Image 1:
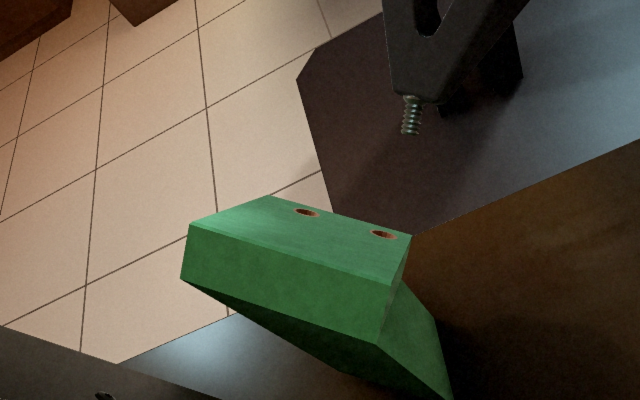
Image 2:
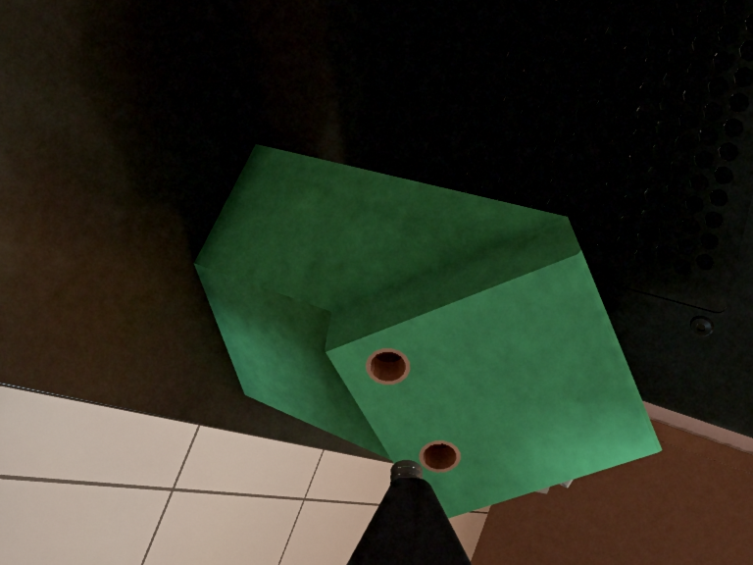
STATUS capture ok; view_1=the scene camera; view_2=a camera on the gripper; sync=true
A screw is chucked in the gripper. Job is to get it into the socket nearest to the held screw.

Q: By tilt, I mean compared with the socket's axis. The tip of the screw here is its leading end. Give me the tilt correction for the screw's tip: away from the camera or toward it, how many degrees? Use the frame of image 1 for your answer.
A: Away from the camera, 2°
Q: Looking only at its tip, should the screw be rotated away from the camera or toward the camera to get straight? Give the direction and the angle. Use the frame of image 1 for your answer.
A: Away from the camera, 2°
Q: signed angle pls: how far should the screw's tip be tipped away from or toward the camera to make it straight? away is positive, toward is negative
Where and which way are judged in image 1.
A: +2°
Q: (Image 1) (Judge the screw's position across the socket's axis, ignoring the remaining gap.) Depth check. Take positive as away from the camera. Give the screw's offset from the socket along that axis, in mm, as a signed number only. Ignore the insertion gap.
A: -4
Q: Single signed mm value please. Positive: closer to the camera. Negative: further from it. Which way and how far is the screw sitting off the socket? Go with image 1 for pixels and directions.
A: 4
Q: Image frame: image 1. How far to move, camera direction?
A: 4 mm away from the camera.
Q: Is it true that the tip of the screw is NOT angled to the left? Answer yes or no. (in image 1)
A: yes
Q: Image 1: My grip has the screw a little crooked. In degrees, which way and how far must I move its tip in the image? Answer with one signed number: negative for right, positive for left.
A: 3°
